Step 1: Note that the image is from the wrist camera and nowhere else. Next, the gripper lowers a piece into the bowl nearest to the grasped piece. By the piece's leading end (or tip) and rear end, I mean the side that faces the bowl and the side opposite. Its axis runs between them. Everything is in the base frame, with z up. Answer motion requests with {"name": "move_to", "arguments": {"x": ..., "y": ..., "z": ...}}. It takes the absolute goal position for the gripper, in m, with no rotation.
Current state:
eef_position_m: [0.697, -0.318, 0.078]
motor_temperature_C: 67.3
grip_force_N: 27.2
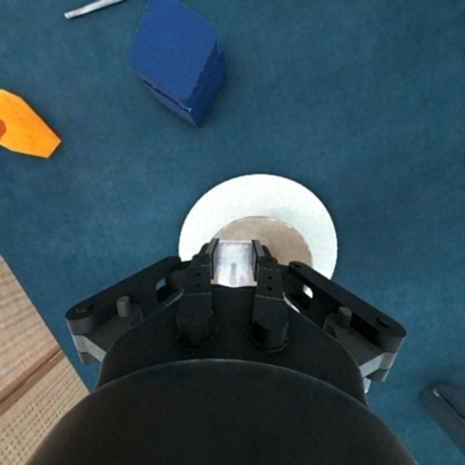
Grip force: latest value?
27.2 N

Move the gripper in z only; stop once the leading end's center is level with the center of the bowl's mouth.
{"name": "move_to", "arguments": {"x": 0.697, "y": -0.318, "z": 0.066}}

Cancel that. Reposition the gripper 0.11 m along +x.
{"name": "move_to", "arguments": {"x": 0.807, "y": -0.318, "z": 0.078}}
